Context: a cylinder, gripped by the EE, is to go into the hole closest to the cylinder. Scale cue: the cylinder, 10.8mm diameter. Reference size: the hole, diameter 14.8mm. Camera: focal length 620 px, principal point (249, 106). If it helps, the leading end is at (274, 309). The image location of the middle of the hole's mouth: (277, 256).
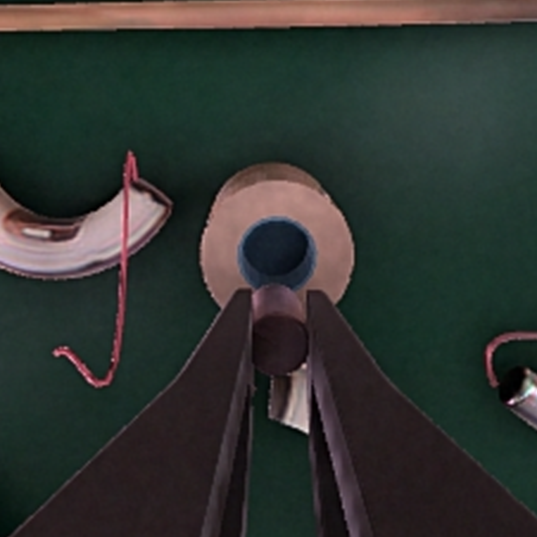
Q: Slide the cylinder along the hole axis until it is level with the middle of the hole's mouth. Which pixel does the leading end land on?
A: (273, 302)

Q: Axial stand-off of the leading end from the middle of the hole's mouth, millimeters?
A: Unclear from nearly end-on: probably 0 to 7 mm. A side view would help.

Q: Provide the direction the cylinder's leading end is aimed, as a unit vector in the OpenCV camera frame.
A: [0.01, 0.01, 1.00]

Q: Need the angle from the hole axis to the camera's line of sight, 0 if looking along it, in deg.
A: 14.9

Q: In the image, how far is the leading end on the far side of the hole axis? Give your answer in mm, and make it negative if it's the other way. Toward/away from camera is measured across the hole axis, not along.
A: 9

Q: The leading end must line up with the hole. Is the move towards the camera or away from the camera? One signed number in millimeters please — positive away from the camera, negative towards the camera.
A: -9

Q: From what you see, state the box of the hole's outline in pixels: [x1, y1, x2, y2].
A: [241, 220, 313, 291]

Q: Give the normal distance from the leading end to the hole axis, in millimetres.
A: 10
